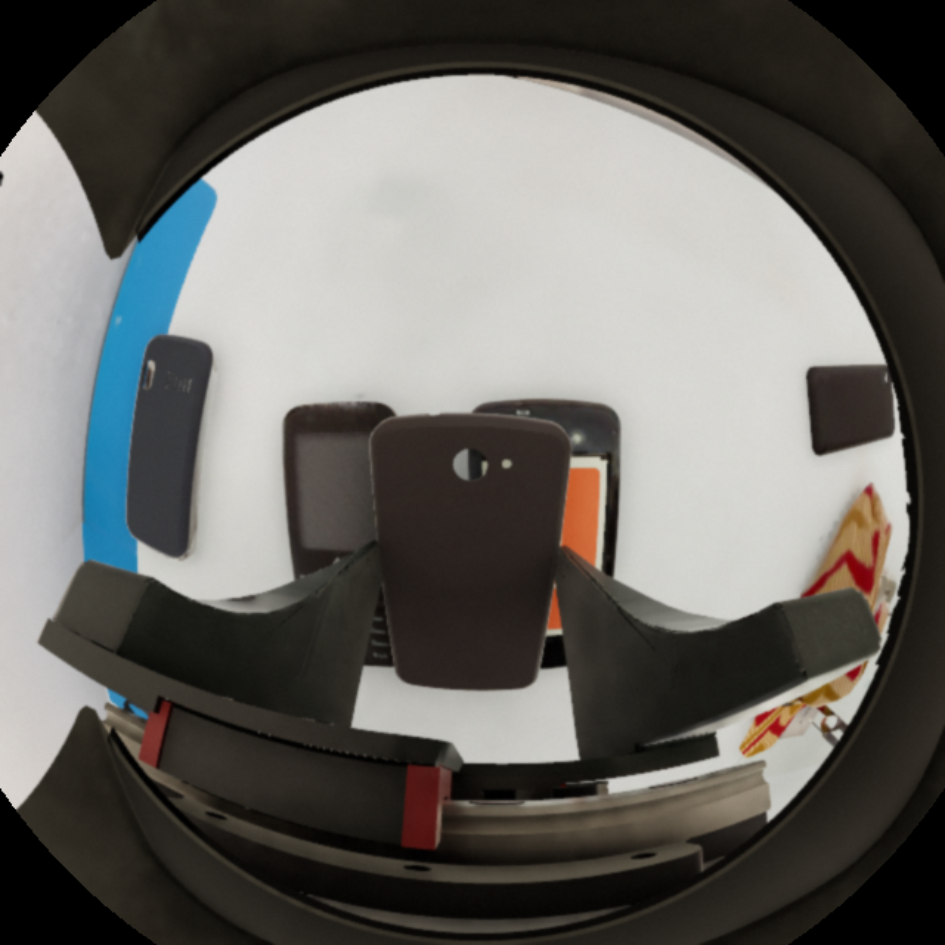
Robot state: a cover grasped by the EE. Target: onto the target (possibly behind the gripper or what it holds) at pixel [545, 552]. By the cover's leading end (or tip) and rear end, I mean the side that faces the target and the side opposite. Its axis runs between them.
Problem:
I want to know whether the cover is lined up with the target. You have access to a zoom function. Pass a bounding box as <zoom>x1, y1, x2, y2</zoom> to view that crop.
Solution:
<zoom>80, 310, 590, 820</zoom>
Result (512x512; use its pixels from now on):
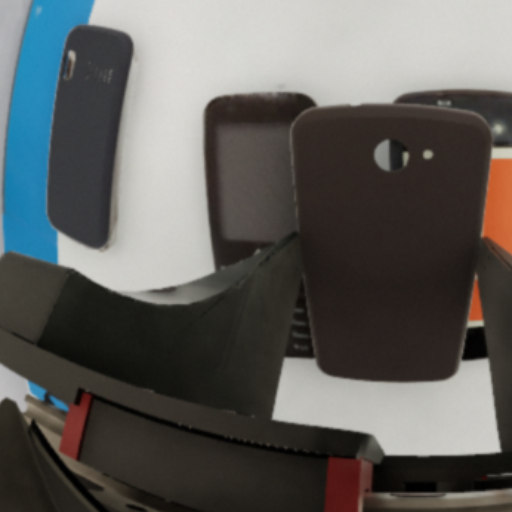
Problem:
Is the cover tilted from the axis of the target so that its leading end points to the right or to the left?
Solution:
right
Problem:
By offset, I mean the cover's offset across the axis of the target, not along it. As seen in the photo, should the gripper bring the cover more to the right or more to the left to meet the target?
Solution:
It should bring it more to the right.
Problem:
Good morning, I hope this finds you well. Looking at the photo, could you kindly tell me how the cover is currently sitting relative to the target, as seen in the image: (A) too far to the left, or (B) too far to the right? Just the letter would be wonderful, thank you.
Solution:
A
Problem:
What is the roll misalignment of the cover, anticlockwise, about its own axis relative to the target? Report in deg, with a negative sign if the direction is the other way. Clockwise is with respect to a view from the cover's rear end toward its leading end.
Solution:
-2.3
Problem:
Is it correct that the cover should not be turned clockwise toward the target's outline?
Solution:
Yes
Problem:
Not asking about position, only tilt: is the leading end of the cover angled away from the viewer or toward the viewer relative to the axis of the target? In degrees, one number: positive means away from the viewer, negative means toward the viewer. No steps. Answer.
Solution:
-12.3
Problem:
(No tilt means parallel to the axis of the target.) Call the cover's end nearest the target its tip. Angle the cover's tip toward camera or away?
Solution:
away
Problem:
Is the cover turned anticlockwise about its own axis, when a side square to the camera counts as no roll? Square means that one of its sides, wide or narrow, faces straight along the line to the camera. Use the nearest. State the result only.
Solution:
yes
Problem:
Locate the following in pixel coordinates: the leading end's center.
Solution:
[389, 269]
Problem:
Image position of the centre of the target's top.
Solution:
[466, 244]
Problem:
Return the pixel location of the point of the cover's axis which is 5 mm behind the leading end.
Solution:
[388, 277]
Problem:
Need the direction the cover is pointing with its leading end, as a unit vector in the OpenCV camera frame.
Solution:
[0.03, -0.35, 0.94]
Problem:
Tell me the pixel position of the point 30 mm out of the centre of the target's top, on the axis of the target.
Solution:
[479, 270]
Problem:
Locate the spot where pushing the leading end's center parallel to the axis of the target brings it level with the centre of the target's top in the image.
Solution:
[389, 254]
